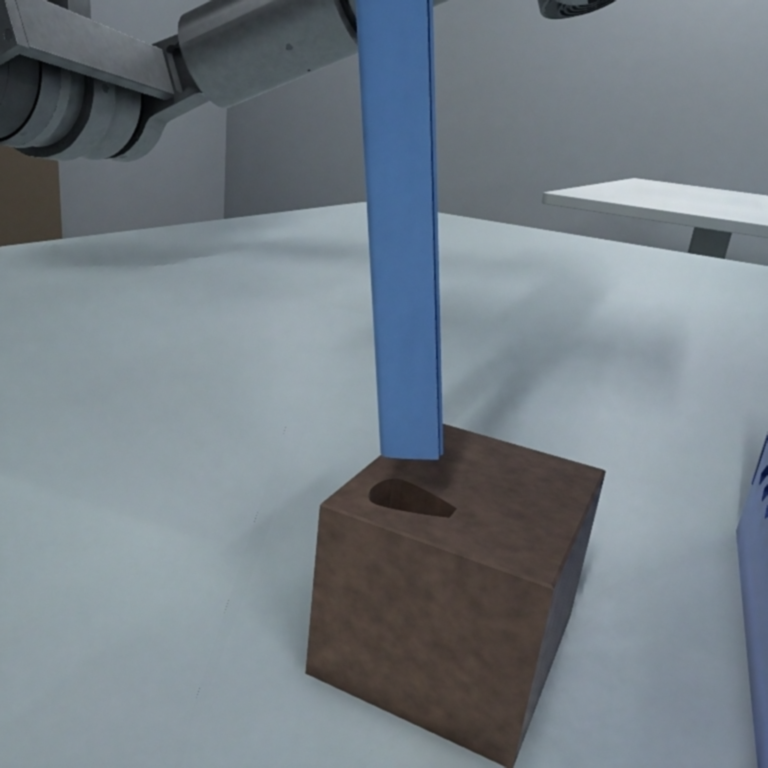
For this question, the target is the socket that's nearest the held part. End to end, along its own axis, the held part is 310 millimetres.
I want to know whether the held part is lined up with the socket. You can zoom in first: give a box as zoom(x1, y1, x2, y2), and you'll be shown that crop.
zoom(250, 280, 530, 560)
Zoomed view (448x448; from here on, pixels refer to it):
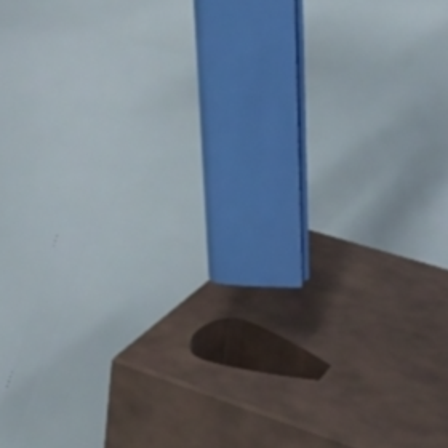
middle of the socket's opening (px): (259, 351)
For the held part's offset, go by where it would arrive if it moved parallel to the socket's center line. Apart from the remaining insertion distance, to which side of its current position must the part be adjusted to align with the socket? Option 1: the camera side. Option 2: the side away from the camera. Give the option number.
1
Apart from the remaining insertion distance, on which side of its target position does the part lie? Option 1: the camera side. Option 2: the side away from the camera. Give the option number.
2
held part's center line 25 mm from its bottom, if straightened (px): (283, 85)
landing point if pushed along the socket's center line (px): (248, 343)
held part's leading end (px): (257, 275)
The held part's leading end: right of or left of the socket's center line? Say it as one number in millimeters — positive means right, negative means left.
-2
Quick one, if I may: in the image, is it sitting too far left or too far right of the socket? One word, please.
left
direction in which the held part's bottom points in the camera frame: [0.05, 0.94, 0.33]
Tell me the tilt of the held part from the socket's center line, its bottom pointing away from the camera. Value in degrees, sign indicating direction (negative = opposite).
-1
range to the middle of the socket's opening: 14.6 cm
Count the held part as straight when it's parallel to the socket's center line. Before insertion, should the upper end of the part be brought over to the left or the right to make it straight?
right
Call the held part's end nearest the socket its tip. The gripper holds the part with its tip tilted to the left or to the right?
The tip is tilted to the right.
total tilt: 9°
